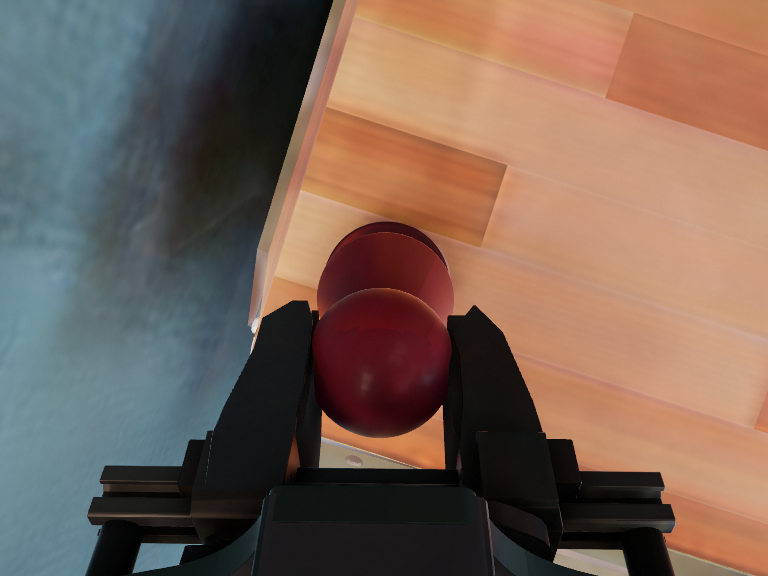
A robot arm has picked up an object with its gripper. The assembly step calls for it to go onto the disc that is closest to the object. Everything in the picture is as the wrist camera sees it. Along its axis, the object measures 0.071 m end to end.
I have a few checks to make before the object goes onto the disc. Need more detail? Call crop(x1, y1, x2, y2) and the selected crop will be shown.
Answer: crop(190, 140, 500, 450)
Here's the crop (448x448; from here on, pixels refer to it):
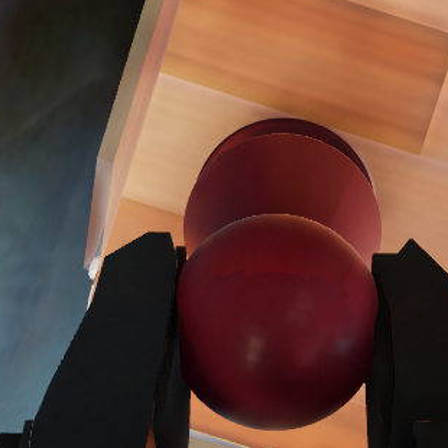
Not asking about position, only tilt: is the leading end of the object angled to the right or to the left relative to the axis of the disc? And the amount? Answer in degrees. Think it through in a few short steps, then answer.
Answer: Leading end at (282, 230)
50 mm back along its center line: (277, 311)
If it were straight, that would be at (279, 260)
The difference has a component of 2.2 px to the left
At about 6.72 px/mm, that's 2.2 / 6.72 = 0.3 mm
Its tail end leans asin(0.3 / 50) = 0° that way
Answer: 0°
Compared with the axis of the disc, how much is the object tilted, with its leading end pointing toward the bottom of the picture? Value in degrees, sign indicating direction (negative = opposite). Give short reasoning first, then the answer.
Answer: Leading end at (282, 230)
50 mm back along its center line: (277, 311)
If it were straight, that would be at (279, 260)
The difference has a component of 51.5 px toward the bottom of the picture
At about 6.67 px/mm, that's 51.5 / 6.67 = 7.7 mm
Its tail end leans asin(7.7 / 50) = 9° that way, so its leading end points toward the top of the picture
Answer: -9
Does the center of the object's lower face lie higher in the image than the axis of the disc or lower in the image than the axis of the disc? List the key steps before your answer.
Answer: Leading end at (282, 230), disc at (283, 209)
Gap along the axis ≈ 20.1 mm
Pushed straight on, it lands at (283, 221)
Its miss has a component of 12.1 px toward the bottom of the picture
Scale that way ≈ 4.57 px/mm
Offset = 12.1 / 4.57 = 2.6 mm
Answer: lower
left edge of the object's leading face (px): (184, 229)
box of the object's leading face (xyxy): [184, 133, 380, 322]
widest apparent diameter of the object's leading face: 197 px
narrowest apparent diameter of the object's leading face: 190 px
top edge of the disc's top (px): (283, 116)
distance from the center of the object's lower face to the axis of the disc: 2.6 mm
